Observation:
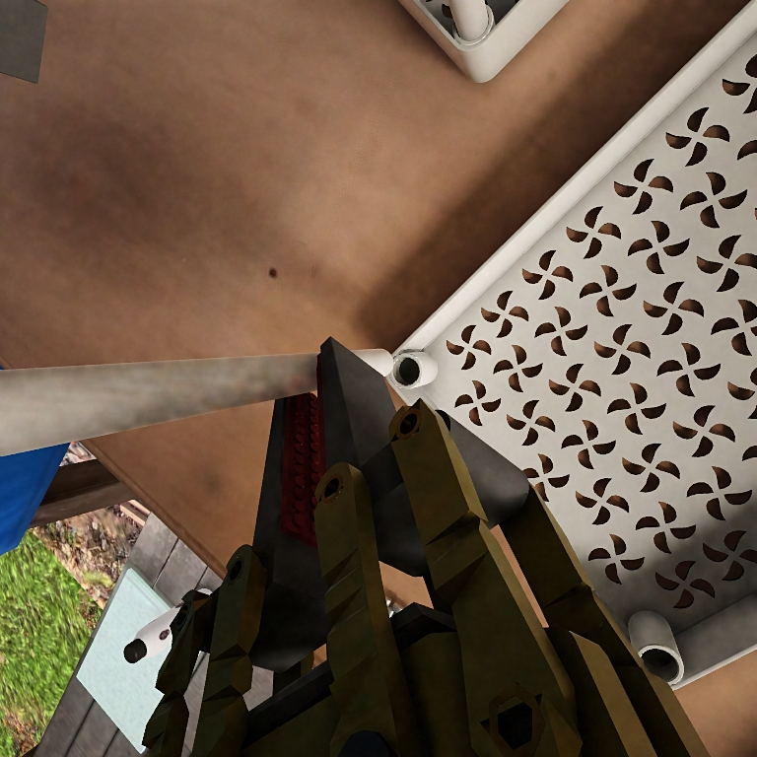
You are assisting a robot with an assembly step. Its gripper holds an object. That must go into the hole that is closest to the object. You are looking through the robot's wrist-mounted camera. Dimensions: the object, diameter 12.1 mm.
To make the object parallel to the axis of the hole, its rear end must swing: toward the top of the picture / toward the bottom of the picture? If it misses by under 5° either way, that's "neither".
neither
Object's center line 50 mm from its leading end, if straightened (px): (323, 368)
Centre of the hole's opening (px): (405, 371)
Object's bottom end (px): (380, 362)
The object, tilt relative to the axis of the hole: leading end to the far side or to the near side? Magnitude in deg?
0°
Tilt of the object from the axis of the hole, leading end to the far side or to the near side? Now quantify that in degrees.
0°
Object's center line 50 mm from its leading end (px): (323, 370)
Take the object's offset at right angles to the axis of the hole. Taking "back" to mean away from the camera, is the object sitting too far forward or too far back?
too far back
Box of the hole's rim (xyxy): [392, 357, 418, 385]
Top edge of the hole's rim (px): (403, 357)
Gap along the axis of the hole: 10.1 mm
